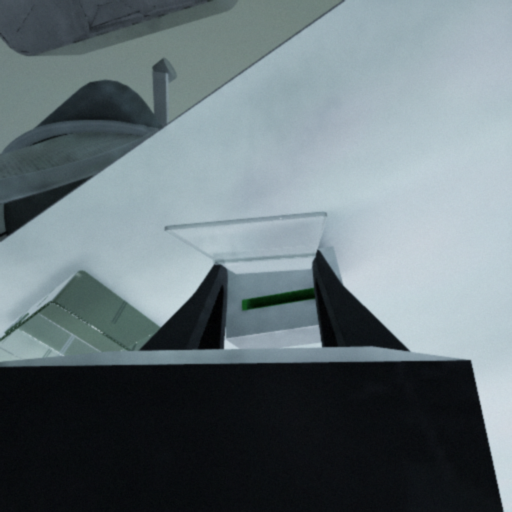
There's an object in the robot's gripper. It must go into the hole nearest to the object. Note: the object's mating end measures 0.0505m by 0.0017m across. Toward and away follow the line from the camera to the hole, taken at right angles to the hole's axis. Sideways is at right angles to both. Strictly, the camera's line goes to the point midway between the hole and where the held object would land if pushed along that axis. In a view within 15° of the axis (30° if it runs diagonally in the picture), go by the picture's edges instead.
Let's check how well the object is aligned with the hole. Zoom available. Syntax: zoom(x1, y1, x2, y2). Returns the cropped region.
zoom(90, 50, 380, 340)
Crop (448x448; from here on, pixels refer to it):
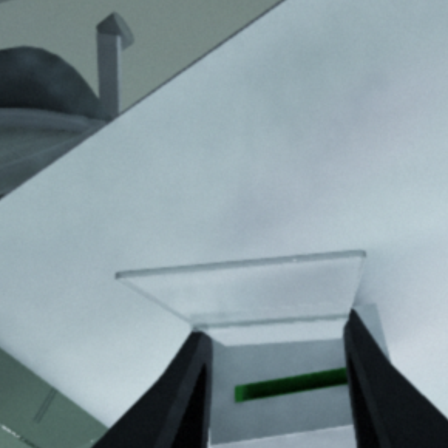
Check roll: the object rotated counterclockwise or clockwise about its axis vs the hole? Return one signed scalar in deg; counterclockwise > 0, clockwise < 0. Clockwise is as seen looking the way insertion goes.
-5
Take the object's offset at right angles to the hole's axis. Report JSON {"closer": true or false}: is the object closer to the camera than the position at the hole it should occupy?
{"closer": false}
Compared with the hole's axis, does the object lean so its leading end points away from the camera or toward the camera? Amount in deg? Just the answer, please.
away, 20°
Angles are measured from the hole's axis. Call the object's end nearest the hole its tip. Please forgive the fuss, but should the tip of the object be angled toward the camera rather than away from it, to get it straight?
Yes
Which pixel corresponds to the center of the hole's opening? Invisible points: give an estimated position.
(299, 383)
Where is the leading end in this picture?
(282, 340)
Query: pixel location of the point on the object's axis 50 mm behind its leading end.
(269, 319)
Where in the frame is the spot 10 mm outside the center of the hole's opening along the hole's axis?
(295, 375)
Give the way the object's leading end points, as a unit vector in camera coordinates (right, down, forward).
[0.15, 0.19, 0.97]
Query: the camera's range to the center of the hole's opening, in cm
20.8 cm
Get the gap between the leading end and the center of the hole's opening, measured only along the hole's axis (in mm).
25.0 mm
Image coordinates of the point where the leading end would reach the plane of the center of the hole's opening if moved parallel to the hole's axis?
(293, 363)
